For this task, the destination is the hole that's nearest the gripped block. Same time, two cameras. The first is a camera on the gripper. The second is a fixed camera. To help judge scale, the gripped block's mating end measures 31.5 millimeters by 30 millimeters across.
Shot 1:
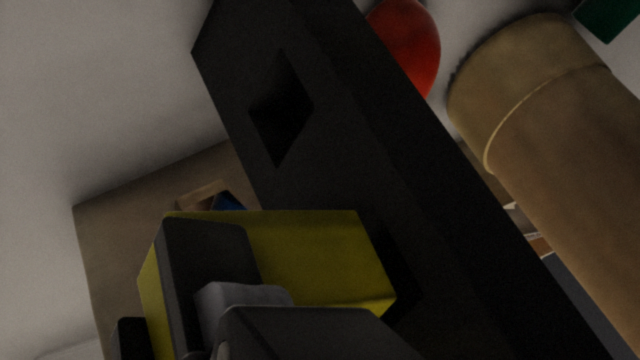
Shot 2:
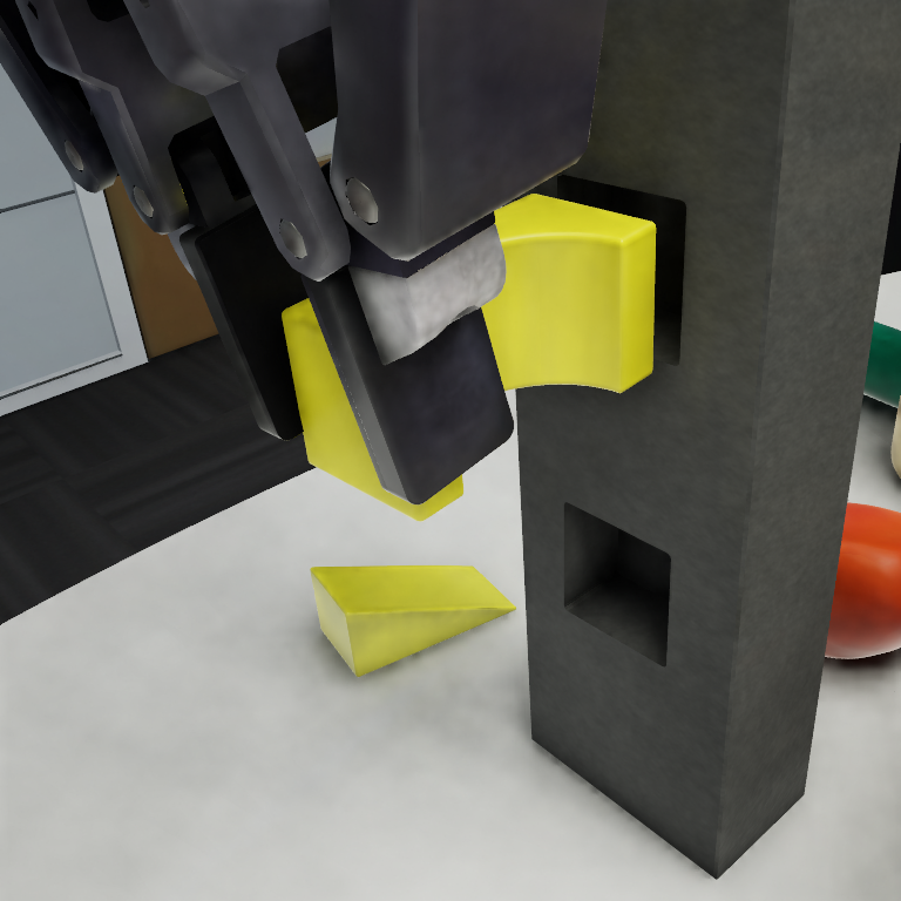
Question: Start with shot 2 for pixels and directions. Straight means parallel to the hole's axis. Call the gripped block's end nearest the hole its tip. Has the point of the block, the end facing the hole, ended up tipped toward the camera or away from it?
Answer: Away from it
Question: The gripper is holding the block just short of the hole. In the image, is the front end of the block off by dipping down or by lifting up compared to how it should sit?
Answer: up
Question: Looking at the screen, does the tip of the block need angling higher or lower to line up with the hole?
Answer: Lower
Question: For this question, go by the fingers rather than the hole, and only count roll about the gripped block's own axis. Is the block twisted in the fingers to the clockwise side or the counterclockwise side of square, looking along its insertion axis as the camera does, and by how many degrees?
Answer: the clockwise side, 7.8 degrees
